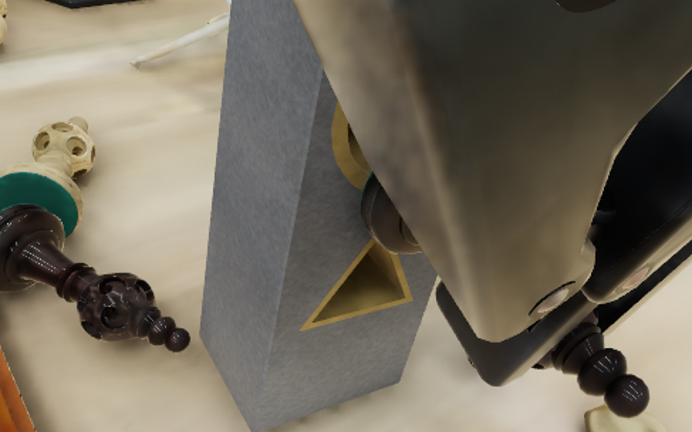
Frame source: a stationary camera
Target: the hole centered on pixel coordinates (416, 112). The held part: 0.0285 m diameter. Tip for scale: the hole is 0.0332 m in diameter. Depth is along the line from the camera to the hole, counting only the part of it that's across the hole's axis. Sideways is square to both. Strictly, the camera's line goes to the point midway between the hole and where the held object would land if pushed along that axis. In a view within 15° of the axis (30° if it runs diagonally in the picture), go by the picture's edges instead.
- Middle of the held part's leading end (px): [412, 185]
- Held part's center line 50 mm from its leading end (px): [564, 339]
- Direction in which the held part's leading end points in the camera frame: [-0.55, -0.61, 0.58]
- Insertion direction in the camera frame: [-0.56, -0.60, 0.58]
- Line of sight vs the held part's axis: 51 degrees
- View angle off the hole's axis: 47 degrees
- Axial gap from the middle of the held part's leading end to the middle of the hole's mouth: 2.0 mm
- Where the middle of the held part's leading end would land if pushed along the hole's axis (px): [407, 180]
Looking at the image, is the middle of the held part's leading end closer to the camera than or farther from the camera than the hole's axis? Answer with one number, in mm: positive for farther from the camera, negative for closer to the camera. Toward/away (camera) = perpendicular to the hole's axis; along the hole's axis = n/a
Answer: 12.4
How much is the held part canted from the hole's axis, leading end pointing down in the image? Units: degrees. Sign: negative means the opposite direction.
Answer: -1
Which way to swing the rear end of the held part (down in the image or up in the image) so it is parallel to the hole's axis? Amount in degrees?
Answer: Up, 1 degree
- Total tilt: 1 degree
